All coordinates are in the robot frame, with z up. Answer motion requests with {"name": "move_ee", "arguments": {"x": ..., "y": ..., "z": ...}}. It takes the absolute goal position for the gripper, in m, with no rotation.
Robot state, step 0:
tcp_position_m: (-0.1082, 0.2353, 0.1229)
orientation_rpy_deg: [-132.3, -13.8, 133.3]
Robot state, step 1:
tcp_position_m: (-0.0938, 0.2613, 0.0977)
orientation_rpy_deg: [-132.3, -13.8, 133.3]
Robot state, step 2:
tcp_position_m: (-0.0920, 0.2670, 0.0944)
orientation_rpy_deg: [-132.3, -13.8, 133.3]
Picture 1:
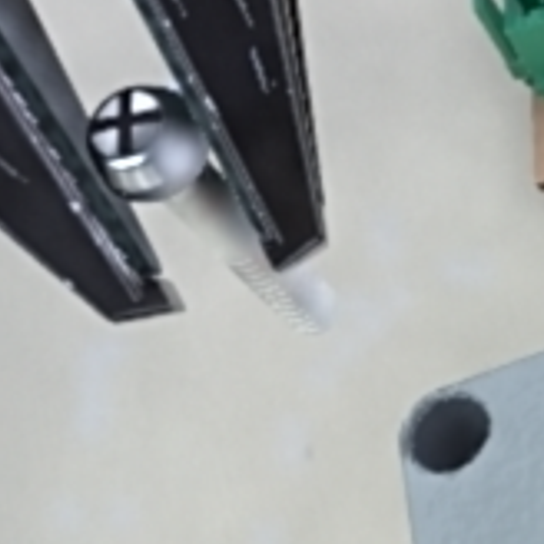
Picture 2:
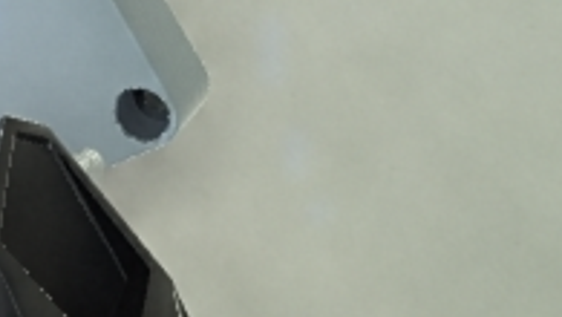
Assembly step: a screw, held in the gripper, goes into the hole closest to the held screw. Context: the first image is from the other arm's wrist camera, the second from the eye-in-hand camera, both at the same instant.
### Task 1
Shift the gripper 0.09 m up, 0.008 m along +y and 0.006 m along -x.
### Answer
{"name": "move_ee", "arguments": {"x": -0.0980, "y": 0.2750, "z": 0.1844}}

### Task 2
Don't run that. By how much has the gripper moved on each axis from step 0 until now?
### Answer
(0.0162, 0.0317, -0.0285)

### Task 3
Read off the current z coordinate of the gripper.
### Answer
0.0944 m
